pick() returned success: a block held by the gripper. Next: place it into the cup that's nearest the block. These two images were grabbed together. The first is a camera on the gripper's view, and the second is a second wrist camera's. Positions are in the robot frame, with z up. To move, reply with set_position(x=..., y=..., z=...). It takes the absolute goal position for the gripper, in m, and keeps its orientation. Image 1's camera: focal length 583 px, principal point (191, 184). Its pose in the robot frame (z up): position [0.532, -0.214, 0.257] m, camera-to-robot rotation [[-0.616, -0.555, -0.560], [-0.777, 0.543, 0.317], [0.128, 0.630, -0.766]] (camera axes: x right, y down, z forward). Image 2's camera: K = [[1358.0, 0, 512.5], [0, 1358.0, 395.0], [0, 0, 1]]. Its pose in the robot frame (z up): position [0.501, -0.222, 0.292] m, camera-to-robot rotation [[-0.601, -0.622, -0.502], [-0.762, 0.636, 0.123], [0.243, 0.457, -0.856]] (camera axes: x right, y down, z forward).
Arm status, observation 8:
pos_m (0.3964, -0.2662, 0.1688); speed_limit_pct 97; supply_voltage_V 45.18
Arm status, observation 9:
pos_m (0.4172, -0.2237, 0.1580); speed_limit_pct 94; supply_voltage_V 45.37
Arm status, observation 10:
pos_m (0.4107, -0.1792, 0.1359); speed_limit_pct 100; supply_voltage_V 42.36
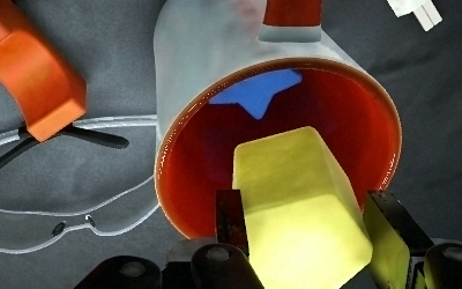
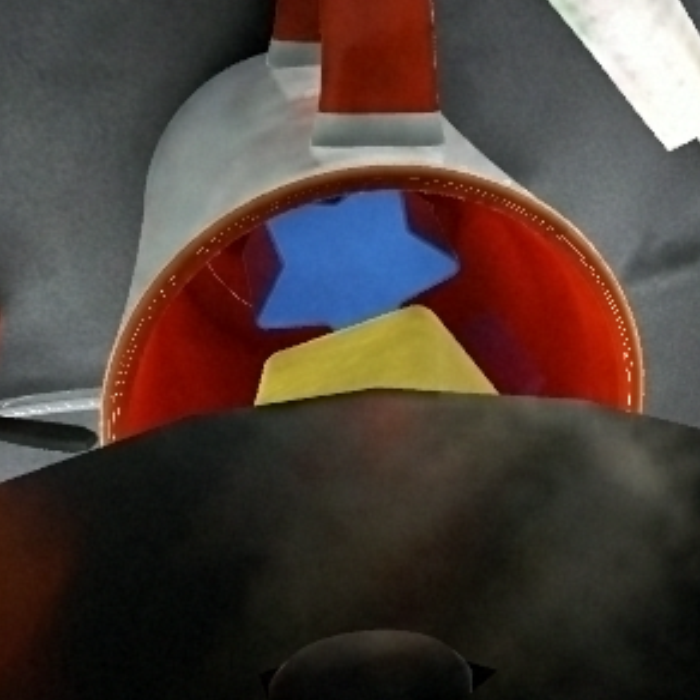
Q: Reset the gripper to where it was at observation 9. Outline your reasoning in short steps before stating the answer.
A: Now at (0.4107, -0.1792, 0.1359)
Move by (0.0065, -0.0445, 0.0221)
x: 0.4107 + 0.0065 = 0.4172
y: -0.1792 - 0.0445 = -0.2237
z: 0.1359 + 0.0221 = 0.1580
Answer: set_position(x=0.4172, y=-0.2237, z=0.1580)
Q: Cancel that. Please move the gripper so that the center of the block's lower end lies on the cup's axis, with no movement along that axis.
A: set_position(x=0.4040, y=-0.1764, z=0.1359)
